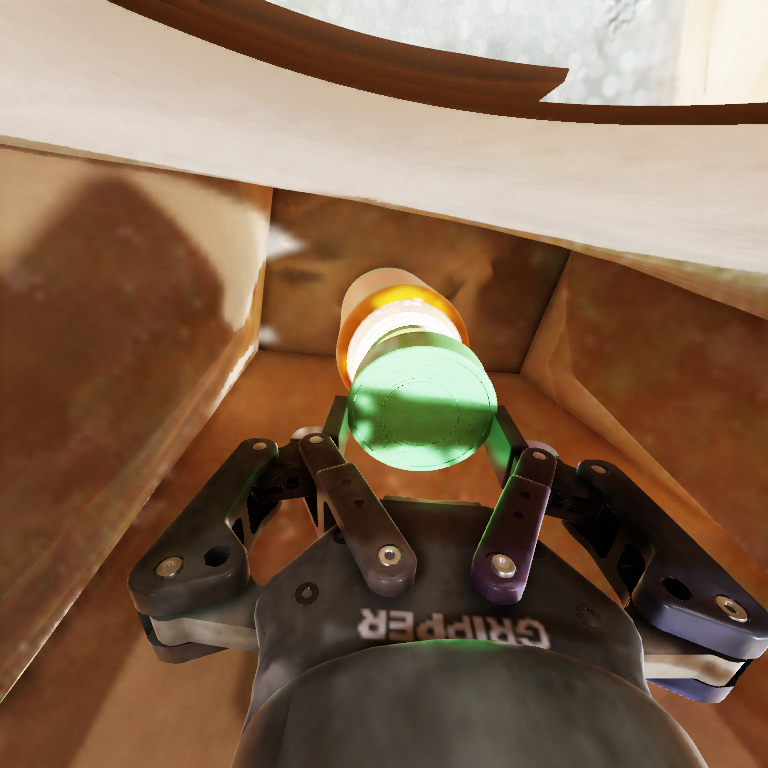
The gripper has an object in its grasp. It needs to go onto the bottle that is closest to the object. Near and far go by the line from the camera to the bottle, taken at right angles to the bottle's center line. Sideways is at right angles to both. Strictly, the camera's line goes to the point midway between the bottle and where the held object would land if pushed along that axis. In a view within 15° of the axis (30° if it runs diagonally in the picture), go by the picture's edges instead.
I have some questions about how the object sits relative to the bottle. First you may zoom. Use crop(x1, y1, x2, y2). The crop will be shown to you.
crop(270, 280, 520, 530)
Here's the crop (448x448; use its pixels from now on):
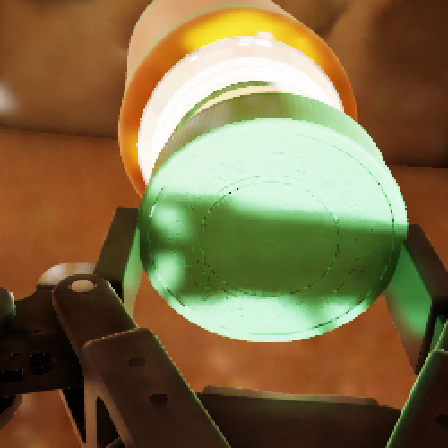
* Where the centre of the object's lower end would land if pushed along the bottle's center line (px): (257, 178)
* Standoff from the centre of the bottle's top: 19 mm
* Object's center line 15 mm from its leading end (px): (269, 234)
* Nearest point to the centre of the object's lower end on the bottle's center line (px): (266, 202)
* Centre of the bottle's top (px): (256, 176)
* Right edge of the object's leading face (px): (387, 171)
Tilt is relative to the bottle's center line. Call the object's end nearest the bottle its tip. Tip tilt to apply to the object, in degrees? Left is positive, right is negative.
+9°
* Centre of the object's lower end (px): (267, 205)
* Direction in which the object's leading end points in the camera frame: [0.05, -0.50, 0.87]
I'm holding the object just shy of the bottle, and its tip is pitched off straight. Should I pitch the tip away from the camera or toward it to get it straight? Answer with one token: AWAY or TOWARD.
AWAY
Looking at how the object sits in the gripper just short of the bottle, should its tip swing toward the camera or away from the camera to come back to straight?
Its tip should swing 3° away from the camera.
